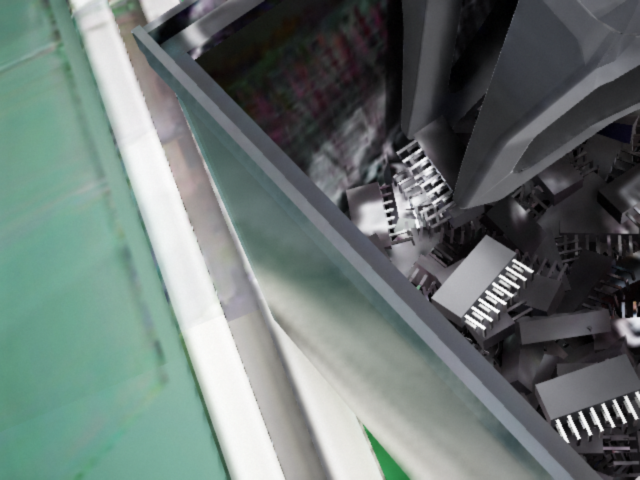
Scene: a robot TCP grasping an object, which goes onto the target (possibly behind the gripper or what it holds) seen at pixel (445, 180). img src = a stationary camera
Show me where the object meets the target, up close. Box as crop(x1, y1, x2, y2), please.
crop(380, 100, 520, 240)
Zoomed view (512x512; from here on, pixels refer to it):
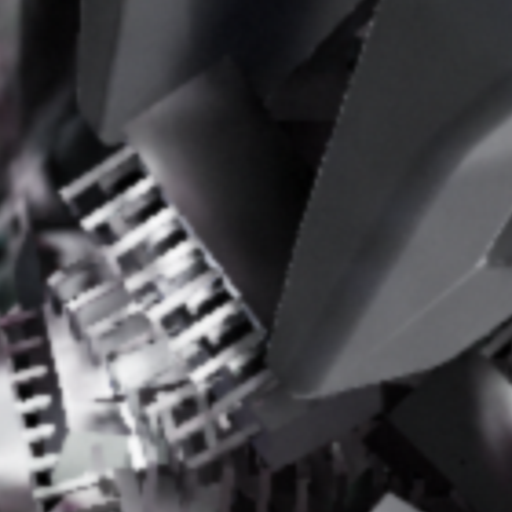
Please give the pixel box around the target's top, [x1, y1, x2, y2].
[104, 160, 382, 433]
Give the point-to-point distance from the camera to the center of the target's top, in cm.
26.1 cm
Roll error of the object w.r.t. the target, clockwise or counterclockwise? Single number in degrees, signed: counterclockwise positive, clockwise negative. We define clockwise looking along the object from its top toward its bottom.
+0.4
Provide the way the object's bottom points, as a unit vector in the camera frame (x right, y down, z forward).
[0.21, 0.22, 0.95]
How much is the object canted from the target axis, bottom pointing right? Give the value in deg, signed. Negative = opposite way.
+3.8
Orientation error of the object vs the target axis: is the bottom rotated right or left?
Right
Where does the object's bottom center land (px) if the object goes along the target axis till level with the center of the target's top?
(237, 293)
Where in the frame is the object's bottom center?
(233, 258)
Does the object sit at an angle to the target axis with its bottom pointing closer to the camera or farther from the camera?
Farther
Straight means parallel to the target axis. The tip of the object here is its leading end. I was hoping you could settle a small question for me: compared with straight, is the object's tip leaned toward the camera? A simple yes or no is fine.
No
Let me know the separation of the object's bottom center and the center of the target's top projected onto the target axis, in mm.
4.1 mm
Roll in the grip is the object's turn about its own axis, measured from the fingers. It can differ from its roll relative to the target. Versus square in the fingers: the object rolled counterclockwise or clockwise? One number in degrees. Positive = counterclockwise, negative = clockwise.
-0.6
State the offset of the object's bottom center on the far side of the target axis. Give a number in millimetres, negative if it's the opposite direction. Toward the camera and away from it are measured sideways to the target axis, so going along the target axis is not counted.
0.0
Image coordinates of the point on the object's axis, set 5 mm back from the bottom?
(225, 236)
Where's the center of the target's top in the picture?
(240, 293)
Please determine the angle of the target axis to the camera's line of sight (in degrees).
34.5°
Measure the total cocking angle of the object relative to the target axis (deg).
18.5°
